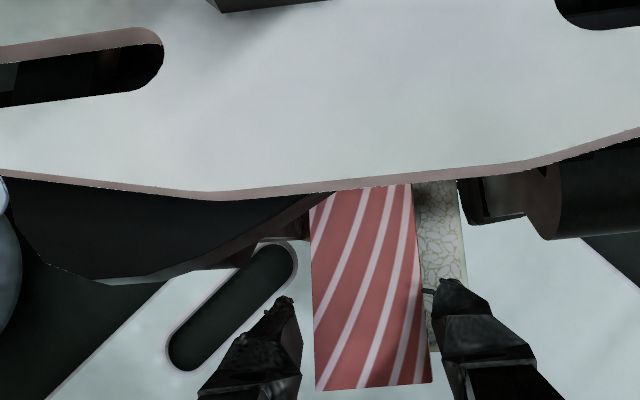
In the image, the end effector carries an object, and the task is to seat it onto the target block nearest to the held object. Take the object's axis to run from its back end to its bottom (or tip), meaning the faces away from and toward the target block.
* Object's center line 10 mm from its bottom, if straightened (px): (362,221)
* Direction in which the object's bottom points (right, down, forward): [0.20, 0.33, 0.92]
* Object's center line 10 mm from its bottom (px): (361,217)
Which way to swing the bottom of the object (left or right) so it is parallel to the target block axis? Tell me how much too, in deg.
Left, 1 deg
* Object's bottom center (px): (367,229)
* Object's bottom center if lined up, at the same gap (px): (387,207)
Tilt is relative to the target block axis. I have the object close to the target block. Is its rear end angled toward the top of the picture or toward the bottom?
Top
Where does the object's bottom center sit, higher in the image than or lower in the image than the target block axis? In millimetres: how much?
Lower, 5.4 mm
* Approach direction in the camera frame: [0.19, 0.24, 0.95]
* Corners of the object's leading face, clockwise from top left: (313,103), (403,91), (433,384), (325,390)
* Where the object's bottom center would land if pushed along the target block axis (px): (370,235)
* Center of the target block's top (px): (390,214)
